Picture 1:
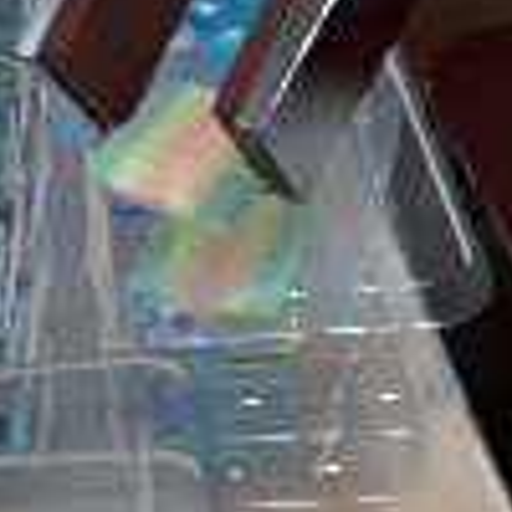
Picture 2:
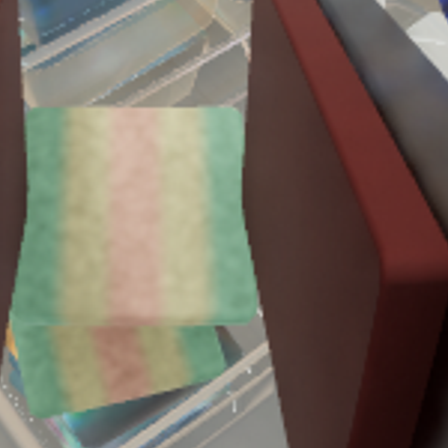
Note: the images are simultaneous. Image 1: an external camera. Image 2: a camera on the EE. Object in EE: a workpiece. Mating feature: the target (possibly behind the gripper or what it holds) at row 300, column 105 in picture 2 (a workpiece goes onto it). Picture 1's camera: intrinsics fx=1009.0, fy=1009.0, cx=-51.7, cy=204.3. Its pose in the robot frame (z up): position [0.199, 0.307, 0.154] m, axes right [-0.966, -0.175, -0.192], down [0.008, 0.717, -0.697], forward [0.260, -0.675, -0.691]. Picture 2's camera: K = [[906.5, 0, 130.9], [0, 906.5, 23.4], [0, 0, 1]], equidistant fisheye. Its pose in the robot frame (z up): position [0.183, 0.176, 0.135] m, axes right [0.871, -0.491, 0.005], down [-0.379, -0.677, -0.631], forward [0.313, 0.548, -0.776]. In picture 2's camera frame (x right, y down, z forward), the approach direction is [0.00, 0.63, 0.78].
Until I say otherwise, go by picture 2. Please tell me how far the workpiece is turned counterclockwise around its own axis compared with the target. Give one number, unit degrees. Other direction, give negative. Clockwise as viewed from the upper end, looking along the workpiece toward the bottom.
-14
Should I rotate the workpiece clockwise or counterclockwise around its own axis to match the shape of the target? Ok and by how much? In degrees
14 degrees counterclockwise
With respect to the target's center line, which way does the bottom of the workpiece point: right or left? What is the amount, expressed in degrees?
0 degrees
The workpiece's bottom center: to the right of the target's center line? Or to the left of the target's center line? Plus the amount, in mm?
3.0 mm right
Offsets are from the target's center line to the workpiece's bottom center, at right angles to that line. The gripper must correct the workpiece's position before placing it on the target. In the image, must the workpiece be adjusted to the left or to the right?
To the left
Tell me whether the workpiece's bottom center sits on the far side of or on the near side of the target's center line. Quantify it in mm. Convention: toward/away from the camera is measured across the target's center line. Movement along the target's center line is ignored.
1.6 mm to the far side
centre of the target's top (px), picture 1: (221, 239)
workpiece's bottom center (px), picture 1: (193, 158)
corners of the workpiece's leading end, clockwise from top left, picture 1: (167, 89), (306, 132), (224, 239), (82, 183)
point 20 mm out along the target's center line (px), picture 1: (220, 134)
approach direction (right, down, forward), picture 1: [0.19, 0.70, 0.69]
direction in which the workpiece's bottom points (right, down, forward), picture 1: [0.20, 0.70, 0.69]
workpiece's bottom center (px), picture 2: (134, 218)
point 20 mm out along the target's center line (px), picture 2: (101, 215)
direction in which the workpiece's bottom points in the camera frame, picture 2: [-0.01, 0.63, 0.77]
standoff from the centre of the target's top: 16.0 mm
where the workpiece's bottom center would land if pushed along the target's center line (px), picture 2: (133, 285)
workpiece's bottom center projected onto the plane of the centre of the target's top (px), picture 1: (196, 240)
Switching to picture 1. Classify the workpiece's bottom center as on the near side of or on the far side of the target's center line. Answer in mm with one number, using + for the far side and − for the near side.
0.0
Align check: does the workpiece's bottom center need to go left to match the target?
no
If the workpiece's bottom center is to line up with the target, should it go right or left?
right
